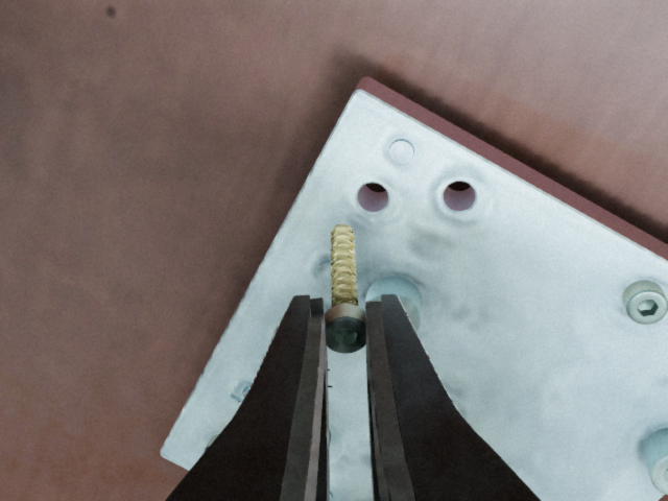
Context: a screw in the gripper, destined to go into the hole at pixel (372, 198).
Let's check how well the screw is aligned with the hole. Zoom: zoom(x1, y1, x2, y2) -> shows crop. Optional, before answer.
zoom(260, 140, 430, 310)
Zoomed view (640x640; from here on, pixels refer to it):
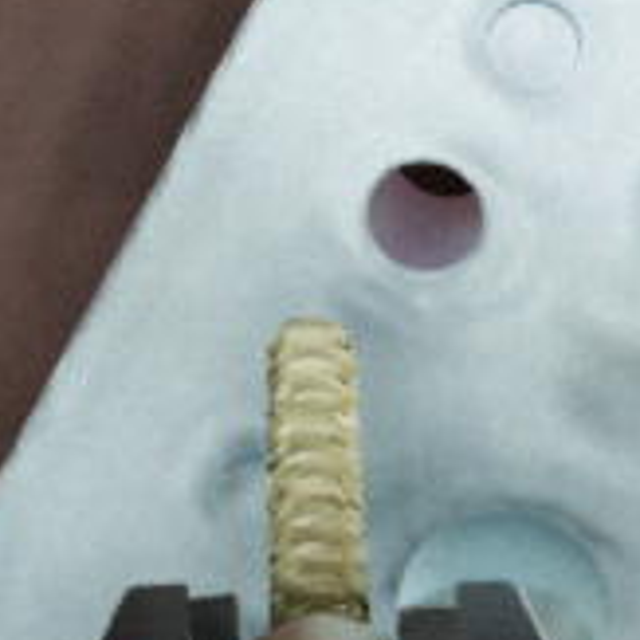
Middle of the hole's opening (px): [423, 219]
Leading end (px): [310, 341]
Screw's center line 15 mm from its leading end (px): [315, 496]
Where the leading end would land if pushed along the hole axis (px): [319, 316]
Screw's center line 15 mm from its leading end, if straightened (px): [267, 461]
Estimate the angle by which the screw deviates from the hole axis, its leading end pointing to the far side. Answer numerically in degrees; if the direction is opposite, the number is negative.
-5
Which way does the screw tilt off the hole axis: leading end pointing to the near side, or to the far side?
Near side
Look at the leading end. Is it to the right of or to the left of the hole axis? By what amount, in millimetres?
4 mm left
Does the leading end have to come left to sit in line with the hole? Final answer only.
No
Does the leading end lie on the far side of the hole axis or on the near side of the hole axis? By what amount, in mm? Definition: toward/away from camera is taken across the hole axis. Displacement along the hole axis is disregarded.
8 mm to the far side
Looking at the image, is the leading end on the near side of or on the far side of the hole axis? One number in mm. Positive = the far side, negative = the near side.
8
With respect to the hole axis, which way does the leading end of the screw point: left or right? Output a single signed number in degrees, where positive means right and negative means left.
-11
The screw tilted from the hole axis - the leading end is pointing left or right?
Left
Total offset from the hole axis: 9 mm
